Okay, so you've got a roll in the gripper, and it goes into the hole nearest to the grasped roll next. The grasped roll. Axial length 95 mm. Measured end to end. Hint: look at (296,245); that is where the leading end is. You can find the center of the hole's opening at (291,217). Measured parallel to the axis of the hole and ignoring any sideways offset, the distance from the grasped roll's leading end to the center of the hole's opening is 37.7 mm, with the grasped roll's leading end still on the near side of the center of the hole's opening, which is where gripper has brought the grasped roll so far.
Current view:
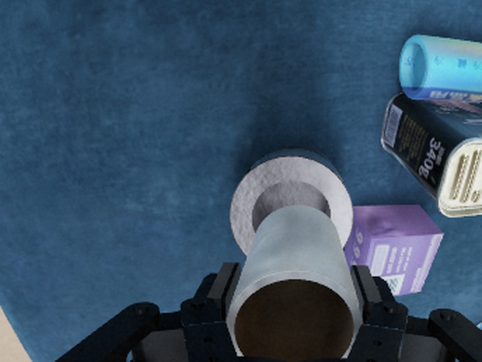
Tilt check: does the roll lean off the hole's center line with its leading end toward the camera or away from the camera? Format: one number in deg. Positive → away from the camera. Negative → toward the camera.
1
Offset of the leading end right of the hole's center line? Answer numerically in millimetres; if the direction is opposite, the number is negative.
4.1
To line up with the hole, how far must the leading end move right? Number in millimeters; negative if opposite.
-4.1
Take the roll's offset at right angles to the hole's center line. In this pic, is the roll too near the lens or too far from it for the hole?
Too far
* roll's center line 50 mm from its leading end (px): (295,280)
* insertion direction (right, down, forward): [-0.03, -0.27, 0.96]
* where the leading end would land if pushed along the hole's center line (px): (297,225)
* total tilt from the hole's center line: 1 degree
